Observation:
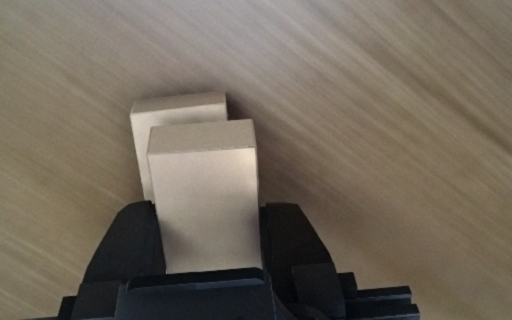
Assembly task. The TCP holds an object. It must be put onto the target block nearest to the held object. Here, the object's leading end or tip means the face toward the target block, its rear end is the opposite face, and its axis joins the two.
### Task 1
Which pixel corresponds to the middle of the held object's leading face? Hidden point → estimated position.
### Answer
[210, 204]
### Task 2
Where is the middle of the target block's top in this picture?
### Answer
[190, 195]
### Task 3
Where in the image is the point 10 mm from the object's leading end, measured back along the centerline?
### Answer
[211, 224]
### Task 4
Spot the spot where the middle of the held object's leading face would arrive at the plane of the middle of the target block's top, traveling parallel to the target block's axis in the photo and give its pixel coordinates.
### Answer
[210, 195]
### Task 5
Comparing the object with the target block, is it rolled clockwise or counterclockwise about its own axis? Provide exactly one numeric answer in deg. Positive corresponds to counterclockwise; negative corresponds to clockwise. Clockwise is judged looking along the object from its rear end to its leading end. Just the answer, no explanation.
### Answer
-1.3
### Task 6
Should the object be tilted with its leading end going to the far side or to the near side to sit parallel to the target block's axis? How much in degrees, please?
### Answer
far side, 10.5°
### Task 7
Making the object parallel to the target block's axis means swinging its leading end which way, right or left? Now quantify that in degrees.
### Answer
0.0°
